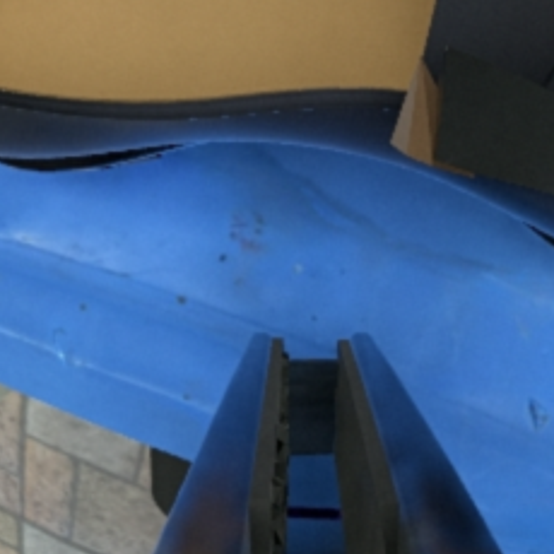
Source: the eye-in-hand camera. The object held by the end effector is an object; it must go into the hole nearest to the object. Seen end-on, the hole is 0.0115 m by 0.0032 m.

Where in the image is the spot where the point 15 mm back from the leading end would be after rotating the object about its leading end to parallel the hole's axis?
(312, 385)

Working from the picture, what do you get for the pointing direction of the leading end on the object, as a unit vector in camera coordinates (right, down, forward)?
[0.01, 0.90, 0.44]

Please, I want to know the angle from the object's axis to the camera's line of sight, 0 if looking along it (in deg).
57 degrees

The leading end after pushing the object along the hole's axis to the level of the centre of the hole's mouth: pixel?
(309, 506)

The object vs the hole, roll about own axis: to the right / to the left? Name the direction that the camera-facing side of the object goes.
right

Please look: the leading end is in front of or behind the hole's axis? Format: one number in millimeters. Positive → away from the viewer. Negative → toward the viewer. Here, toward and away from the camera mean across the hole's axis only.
+2

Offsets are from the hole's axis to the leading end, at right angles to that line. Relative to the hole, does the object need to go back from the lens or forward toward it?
Forward toward the lens, 2 mm.

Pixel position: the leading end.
(310, 455)

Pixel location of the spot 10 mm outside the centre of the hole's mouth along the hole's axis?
(313, 474)

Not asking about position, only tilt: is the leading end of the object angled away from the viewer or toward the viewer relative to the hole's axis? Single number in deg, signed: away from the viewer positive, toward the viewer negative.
0

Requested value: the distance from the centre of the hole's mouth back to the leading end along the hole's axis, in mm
13 mm

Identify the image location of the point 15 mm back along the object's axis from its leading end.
(313, 385)

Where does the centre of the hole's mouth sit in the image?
(312, 513)
